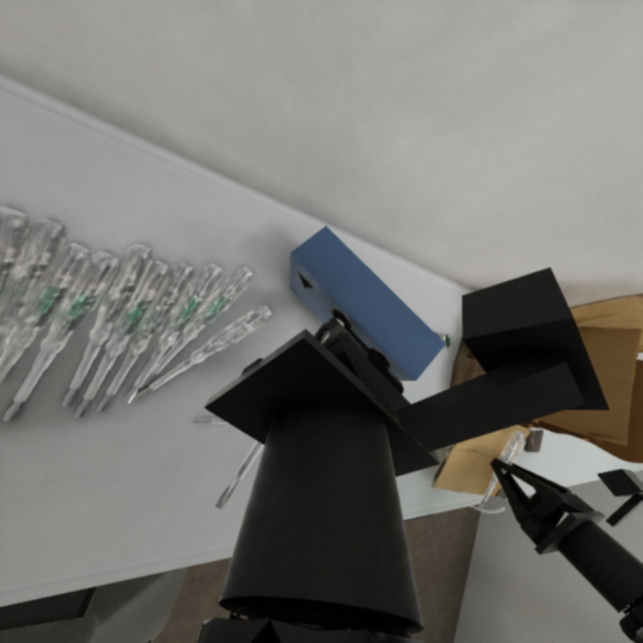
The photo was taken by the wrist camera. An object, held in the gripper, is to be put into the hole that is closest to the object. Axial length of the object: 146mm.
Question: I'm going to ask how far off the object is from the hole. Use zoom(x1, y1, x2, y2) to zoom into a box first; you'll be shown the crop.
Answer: zoom(300, 250, 410, 360)
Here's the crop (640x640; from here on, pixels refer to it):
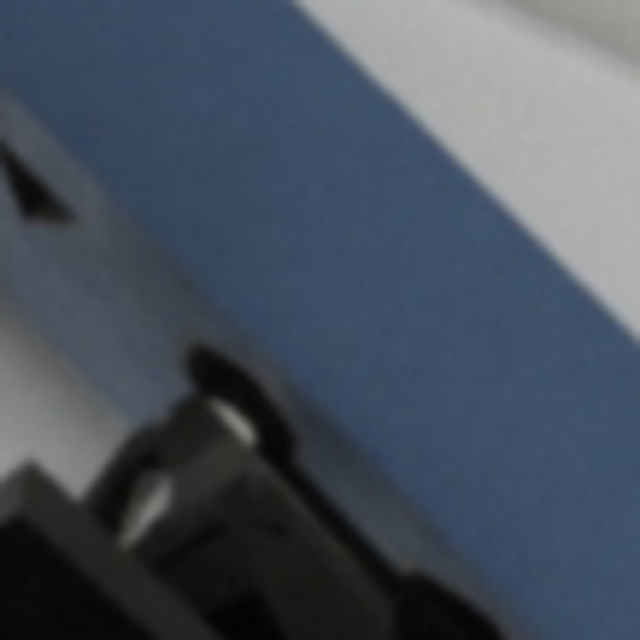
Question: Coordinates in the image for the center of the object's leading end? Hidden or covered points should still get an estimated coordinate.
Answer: [220, 423]
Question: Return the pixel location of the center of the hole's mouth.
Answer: [240, 406]
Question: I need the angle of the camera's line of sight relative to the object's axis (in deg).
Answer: 62°
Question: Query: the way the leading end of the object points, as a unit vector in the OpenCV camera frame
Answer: [0.51, -0.74, 0.44]
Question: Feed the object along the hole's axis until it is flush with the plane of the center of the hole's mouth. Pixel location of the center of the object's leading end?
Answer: [245, 399]
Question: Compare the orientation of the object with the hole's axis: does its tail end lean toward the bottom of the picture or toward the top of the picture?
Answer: down
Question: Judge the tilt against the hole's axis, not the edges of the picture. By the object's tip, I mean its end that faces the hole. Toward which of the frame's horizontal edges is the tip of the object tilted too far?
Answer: Toward the top edge
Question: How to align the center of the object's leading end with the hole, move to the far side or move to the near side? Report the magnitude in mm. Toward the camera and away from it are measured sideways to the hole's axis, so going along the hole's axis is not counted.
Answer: Unclear from this view: probably between 6 mm to the near side and 6 mm to the far side. I'd look again from closer, or from another side.
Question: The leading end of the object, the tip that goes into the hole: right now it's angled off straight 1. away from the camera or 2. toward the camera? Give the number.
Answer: 1
